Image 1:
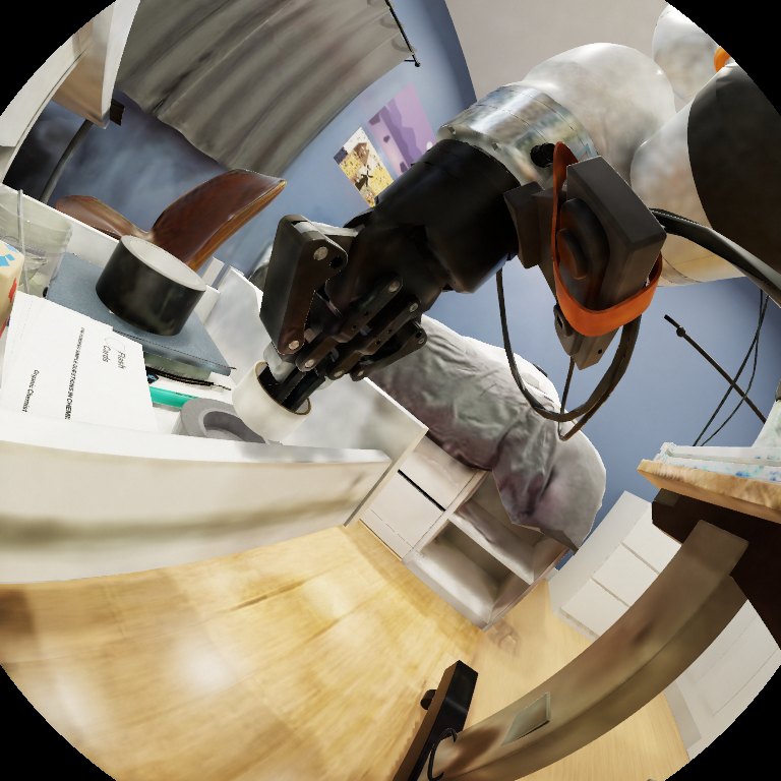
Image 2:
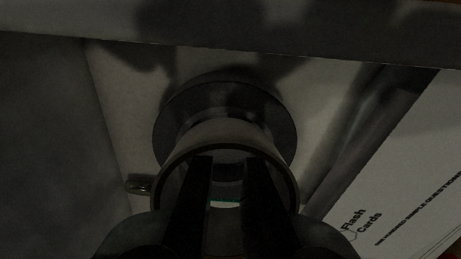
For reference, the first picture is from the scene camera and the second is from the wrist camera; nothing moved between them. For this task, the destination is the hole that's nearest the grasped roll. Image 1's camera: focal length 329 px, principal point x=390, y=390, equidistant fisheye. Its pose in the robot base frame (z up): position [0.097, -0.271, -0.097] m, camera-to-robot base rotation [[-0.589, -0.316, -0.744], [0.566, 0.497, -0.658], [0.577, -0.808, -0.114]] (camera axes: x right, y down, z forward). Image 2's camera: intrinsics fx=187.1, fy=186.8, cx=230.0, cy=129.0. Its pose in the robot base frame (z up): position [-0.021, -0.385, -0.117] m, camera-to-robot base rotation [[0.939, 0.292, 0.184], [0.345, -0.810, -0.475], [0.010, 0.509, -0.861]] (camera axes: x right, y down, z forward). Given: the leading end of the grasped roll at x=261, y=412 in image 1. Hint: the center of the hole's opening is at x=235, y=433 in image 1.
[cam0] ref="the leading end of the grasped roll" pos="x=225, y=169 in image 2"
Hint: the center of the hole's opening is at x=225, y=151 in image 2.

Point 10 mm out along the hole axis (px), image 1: x=242, y=422
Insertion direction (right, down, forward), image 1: [-0.58, 0.81, 0.11]
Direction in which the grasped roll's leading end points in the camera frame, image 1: [-0.72, 0.66, 0.21]
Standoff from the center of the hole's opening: 26.1 mm
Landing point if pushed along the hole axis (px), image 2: x=226, y=135
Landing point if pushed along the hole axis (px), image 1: x=243, y=444
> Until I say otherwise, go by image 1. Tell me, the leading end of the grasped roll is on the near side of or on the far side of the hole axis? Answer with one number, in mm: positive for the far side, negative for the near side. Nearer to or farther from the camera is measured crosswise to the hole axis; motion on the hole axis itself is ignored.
-7.4
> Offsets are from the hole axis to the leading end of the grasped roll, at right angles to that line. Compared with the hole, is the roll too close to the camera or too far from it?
Too close
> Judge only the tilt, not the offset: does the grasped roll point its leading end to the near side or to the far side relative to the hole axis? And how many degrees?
9° to the far side
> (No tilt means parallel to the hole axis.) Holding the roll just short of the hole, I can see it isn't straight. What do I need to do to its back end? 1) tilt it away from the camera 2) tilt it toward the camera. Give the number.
1
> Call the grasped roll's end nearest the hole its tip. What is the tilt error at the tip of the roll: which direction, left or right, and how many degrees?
Left, 9°
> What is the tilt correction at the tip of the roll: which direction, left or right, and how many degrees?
Right, 9°
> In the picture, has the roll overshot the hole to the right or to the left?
It has overshot to the right.
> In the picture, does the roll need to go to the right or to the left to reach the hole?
It needs to go to the left.
